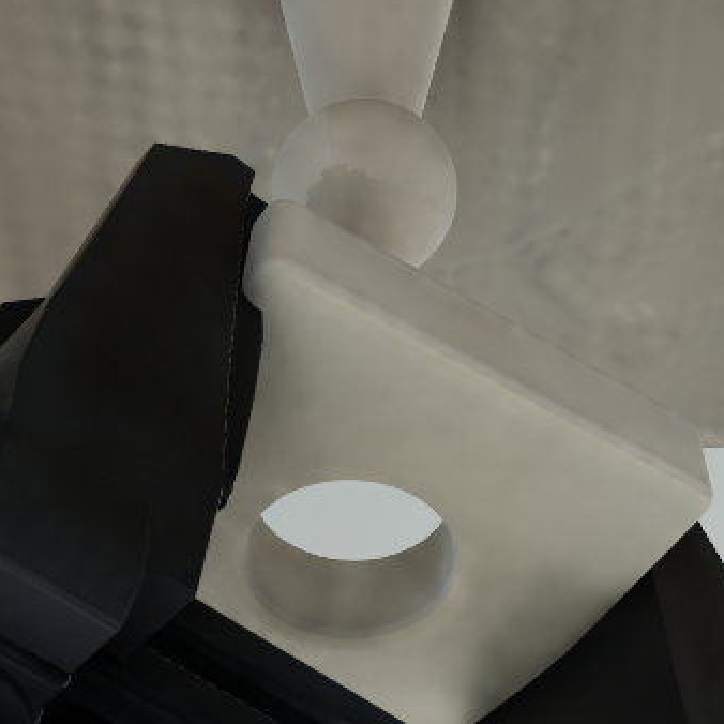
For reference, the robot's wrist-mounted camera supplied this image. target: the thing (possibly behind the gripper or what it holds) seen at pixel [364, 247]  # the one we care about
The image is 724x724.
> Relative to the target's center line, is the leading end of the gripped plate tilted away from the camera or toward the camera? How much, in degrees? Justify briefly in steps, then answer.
Leading end at [356, 484]
10 mm back along its center line: [353, 565]
If it were straight, that would be at [355, 572]
The difference has a component of 6.7 px toward the camera
At about 7.93 px/mm, that's 6.7 / 7.93 = 0.8 mm
Its tail end leans asin(0.8 / 10) = 5° that way, so its leading end points away from the camera
Answer: Away, 5 degrees
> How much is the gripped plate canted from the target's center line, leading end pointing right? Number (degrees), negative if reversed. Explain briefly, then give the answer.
Leading end at [356, 484]
10 mm back along its center line: [353, 565]
If it were straight, that would be at [355, 572]
The difference has a component of 1.8 px left
At about 11.99 px/mm, that's 1.8 / 11.99 = 0.2 mm
Its tail end leans asin(0.2 / 10) = 1° that way, so its leading end points right
Answer: 1
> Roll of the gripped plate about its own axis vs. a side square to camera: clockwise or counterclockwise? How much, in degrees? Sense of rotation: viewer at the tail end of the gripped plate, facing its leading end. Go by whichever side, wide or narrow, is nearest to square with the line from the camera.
Clockwise, 30 degrees
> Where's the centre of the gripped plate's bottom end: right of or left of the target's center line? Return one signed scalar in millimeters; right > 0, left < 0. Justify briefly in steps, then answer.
Leading end at [356, 484], target at [364, 247]
Gap along the axis ≈ 33.5 mm
Pushed straight on, it lands at [359, 247]
Its miss has a component of 4.9 px left
Scale that way ≈ 9.69 px/mm
Offset = 4.9 / 9.69 = 0.5 mm
Answer: -0.5
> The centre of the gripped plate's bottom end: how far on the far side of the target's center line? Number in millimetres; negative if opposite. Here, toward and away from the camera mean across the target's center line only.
0.0
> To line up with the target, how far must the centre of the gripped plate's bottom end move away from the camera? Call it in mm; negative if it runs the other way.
0.0
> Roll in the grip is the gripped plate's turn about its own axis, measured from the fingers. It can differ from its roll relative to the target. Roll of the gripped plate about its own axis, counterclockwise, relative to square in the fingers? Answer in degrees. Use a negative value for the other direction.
9
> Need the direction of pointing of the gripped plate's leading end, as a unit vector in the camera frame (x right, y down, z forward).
[-0.03, -0.56, 0.83]
